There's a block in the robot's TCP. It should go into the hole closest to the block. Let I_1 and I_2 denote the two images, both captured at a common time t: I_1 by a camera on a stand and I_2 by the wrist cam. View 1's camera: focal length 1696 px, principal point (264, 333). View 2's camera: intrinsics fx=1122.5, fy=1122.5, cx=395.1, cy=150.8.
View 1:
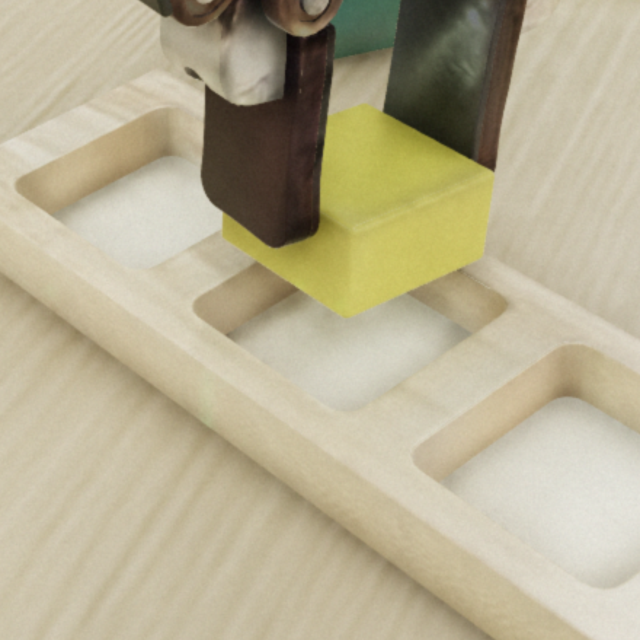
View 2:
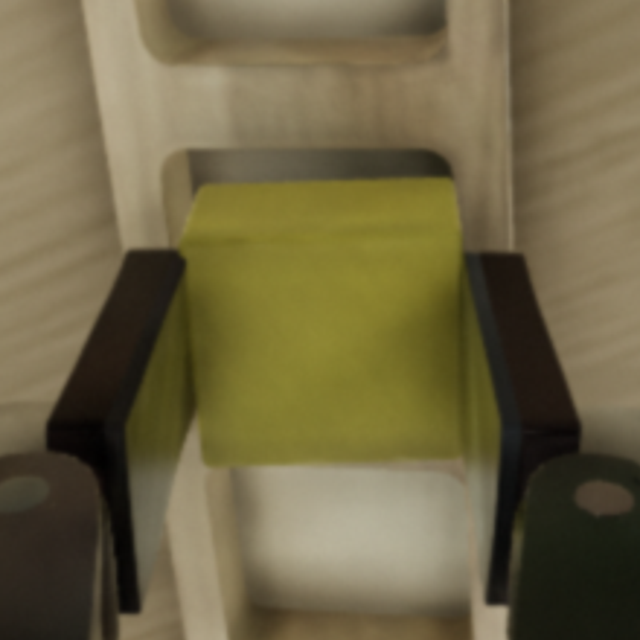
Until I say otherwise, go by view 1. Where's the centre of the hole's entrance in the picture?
(348, 304)
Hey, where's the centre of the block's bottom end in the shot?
(351, 249)
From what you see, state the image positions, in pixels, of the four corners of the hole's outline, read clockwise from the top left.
(181, 305), (350, 206), (517, 304), (345, 418)
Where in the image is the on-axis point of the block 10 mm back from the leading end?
(356, 196)
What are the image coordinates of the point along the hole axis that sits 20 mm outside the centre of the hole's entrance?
(347, 206)
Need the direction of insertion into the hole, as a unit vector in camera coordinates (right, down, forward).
[0.04, 0.77, 0.64]
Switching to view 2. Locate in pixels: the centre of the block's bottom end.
(332, 288)
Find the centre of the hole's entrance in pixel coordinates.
(314, 281)
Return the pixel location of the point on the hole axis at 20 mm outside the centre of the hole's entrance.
(282, 362)
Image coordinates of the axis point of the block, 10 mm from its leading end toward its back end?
(328, 327)
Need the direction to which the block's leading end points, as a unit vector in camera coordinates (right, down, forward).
[-0.02, -0.36, 0.93]
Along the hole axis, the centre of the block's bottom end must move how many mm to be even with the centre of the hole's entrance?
8 mm
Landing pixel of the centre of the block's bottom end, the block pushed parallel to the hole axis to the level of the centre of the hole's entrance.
(341, 261)
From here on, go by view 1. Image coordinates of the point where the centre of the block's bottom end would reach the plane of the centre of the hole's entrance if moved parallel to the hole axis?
(352, 285)
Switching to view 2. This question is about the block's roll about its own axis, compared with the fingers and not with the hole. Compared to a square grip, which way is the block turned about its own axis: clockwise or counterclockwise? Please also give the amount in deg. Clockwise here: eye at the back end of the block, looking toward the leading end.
3° counterclockwise
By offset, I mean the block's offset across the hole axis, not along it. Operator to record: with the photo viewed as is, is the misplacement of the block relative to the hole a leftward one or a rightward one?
Rightward
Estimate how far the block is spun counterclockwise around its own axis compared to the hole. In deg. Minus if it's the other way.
-1
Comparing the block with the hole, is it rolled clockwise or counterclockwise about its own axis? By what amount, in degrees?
1° clockwise
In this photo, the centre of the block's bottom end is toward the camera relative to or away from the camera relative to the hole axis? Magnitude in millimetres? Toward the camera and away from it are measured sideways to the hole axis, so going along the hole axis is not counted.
5 mm toward
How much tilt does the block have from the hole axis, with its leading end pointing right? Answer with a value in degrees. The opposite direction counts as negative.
-7
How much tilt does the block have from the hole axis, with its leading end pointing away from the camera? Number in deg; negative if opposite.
4
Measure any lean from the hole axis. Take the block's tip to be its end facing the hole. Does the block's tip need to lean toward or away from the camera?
It needs to lean toward the camera.
